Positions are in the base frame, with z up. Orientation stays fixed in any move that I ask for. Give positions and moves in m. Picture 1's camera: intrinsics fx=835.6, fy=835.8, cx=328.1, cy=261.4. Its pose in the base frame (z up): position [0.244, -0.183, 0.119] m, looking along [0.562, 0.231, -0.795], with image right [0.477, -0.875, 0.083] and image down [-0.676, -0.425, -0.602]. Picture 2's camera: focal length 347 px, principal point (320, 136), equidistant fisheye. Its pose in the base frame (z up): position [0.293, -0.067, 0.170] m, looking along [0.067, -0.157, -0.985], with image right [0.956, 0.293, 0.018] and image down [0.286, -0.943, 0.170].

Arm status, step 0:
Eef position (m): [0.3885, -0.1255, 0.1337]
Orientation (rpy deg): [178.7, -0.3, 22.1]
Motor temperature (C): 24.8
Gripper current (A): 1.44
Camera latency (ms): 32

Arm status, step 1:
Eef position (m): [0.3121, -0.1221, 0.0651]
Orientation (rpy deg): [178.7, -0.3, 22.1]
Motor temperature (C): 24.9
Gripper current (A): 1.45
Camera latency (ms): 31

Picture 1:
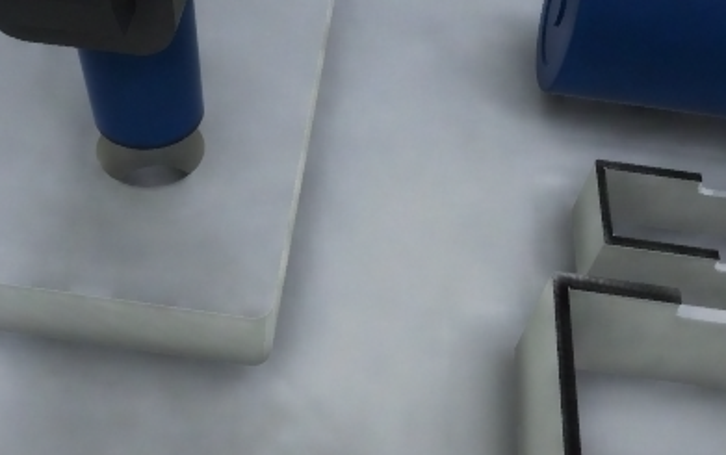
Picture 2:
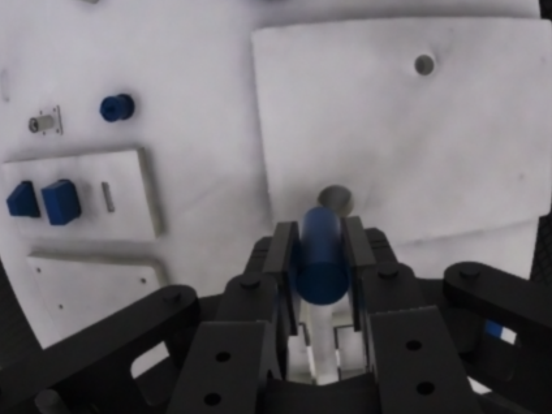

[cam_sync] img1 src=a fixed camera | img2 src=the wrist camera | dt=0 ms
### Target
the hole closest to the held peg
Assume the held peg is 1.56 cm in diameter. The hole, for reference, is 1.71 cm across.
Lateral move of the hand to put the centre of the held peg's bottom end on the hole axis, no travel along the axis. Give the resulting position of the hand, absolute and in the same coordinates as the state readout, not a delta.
[0.3179, -0.1166, 0.0651]

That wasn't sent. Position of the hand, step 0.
[0.3885, -0.1255, 0.1337]
